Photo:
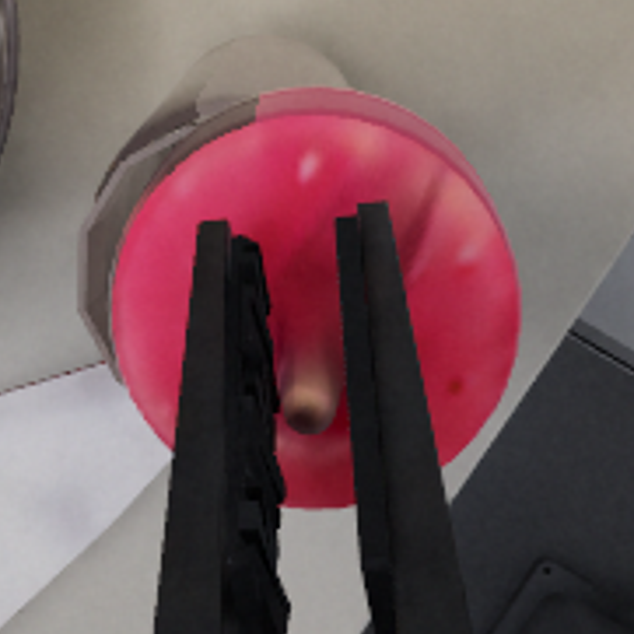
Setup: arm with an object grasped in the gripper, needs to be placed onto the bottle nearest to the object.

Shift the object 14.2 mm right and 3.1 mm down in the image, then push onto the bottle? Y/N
No. That move goes the wrong way. Move the object 14.2 mm left and 3.1 mm down in the image. Then guide it straight on.

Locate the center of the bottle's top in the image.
[233, 278]

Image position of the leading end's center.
[315, 279]

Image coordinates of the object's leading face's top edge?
[315, 85]

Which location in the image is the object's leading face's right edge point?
[508, 280]

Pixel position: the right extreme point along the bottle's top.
[391, 279]

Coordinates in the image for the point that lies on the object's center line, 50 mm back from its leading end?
[301, 372]

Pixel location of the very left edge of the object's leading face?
[124, 277]

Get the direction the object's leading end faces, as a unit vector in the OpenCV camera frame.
[0.04, -0.16, 0.99]

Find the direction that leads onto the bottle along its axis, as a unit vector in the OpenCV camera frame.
[0.02, -0.15, 0.99]

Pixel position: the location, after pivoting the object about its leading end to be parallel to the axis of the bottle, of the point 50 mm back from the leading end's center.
[312, 370]

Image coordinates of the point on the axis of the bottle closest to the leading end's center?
[226, 297]

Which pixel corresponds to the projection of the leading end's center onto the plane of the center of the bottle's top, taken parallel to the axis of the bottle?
[315, 261]

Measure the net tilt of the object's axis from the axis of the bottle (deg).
2°
